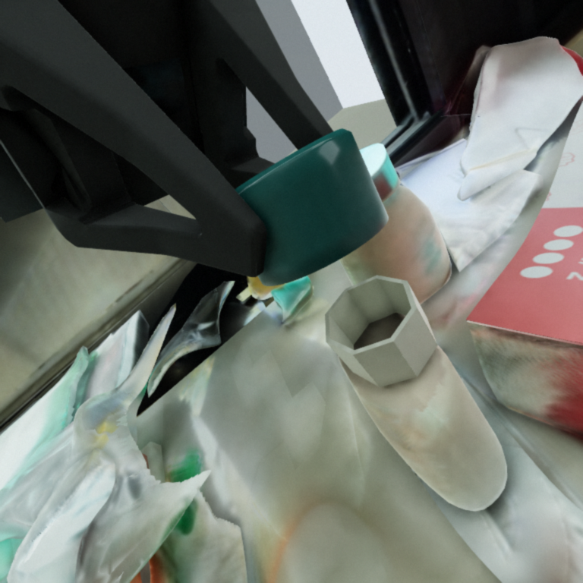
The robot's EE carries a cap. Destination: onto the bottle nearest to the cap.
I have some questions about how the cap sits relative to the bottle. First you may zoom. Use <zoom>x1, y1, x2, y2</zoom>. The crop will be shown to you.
<zoom>190, 90, 510, 410</zoom>
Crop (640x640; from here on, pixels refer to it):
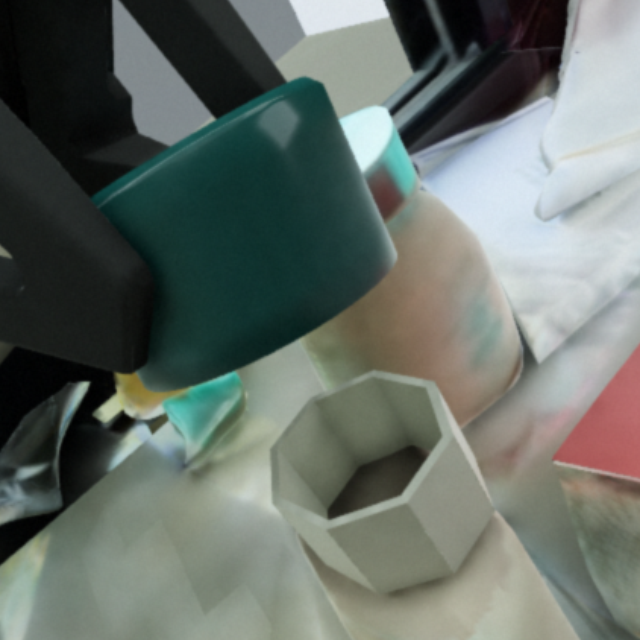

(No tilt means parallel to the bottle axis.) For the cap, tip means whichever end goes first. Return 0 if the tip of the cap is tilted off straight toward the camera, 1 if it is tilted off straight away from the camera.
0

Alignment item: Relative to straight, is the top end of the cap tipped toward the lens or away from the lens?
The top end is tipped 17° away from the lens.

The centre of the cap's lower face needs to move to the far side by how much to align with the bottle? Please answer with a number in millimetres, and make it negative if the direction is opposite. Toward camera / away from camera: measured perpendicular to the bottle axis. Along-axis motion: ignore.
-0.2

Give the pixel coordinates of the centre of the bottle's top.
(352, 442)

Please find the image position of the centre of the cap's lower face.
(263, 316)

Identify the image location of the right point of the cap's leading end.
(389, 247)

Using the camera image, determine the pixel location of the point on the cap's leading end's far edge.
(246, 298)

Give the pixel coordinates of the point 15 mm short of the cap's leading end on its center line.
(207, 209)

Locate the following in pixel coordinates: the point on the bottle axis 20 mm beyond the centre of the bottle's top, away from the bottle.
(288, 350)

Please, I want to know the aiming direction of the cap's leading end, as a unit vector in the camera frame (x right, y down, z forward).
[0.48, 0.83, 0.28]

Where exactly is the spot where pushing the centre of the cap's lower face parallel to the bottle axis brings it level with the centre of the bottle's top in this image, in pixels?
(350, 442)
